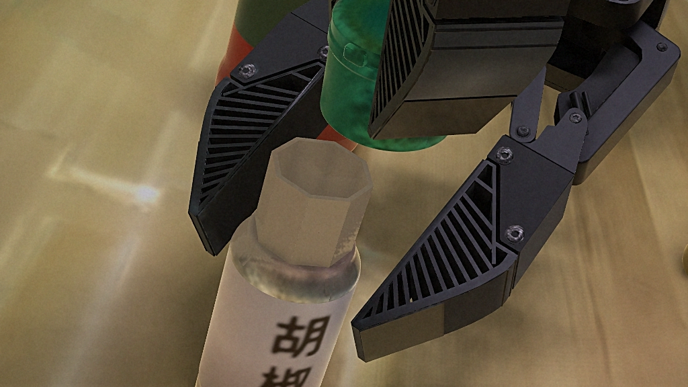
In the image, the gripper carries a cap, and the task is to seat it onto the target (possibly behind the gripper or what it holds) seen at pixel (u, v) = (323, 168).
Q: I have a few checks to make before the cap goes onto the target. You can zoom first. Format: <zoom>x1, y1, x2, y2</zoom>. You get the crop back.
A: <zoom>170, 0, 510, 340</zoom>
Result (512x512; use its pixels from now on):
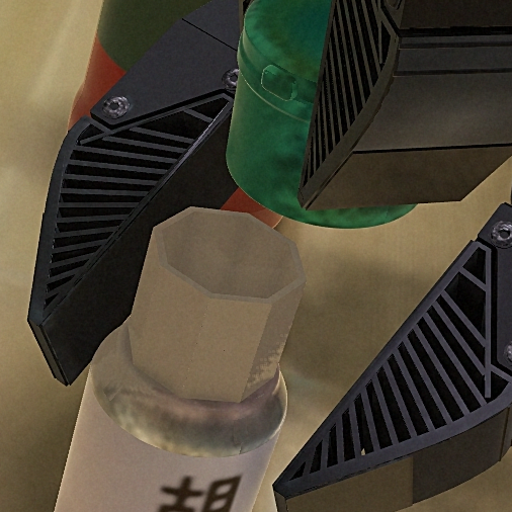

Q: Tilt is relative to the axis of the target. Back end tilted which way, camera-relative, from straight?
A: Toward the camera.

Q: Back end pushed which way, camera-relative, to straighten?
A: Away from the camera.

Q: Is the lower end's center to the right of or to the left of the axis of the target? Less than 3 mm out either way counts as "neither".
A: right

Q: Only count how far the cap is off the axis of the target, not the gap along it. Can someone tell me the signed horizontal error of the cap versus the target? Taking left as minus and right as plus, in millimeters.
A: +11.0 mm

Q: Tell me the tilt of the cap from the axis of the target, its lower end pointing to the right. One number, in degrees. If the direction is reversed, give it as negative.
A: 6

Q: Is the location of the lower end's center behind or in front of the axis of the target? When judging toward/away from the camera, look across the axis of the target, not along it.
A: in front

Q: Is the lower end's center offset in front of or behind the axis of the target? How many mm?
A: in front, 0.9 mm
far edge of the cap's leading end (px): x=340, y=116
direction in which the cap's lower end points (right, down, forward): [-0.14, 0.77, 0.62]
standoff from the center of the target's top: 22.4 mm
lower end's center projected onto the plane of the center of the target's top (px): x=290, y=275
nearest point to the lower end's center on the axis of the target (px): x=262, y=145
